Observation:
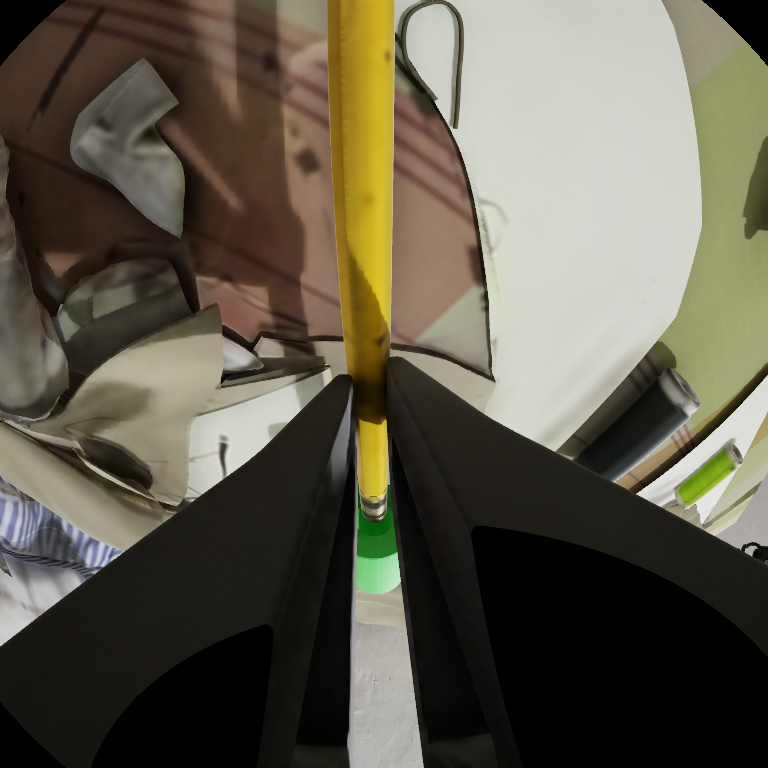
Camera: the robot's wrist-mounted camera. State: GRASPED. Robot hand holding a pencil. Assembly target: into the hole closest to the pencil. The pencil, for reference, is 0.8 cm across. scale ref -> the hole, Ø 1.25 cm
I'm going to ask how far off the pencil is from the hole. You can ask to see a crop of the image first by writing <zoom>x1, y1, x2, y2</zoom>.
<zoom>350, 450, 450, 550</zoom>
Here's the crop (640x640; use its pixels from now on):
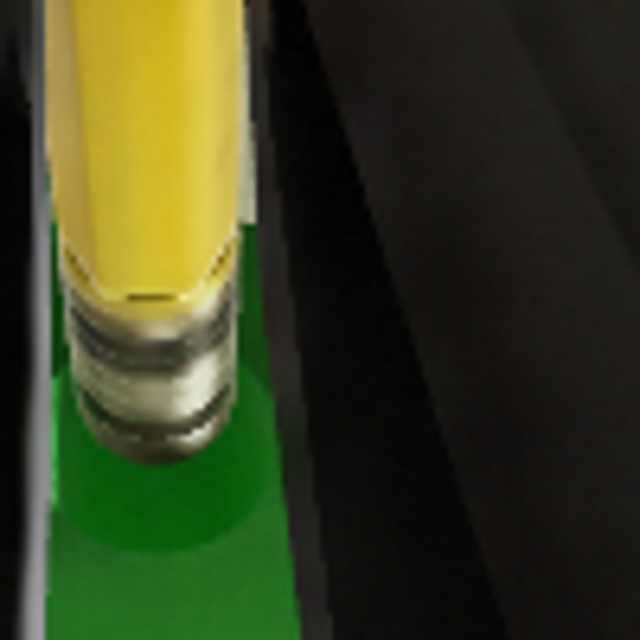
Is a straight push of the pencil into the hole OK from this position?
Yes. It's lined up and straight, so slide it straight in.
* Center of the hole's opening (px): (154, 439)
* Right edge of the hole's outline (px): (278, 435)
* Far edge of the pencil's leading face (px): (153, 332)
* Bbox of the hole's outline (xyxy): [31, 331, 278, 553]
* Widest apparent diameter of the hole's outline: 247 px
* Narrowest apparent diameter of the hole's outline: 222 px
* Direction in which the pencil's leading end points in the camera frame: [0.00, 0.71, 0.70]
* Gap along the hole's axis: 1.4 mm
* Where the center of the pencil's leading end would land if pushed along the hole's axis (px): (156, 413)
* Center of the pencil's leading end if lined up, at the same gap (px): (154, 428)
